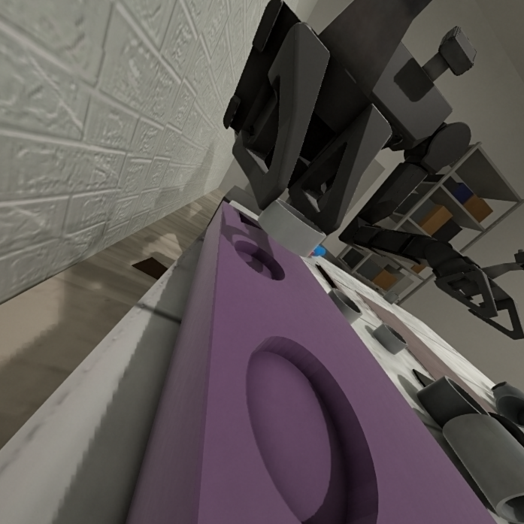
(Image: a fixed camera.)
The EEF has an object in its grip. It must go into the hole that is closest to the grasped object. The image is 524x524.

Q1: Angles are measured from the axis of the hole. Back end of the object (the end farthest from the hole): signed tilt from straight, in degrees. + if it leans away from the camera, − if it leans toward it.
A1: -4°
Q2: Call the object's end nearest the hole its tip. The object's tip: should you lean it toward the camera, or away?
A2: toward
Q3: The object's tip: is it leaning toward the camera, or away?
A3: away
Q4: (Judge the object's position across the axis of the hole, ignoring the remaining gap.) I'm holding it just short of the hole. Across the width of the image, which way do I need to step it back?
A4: To the left.
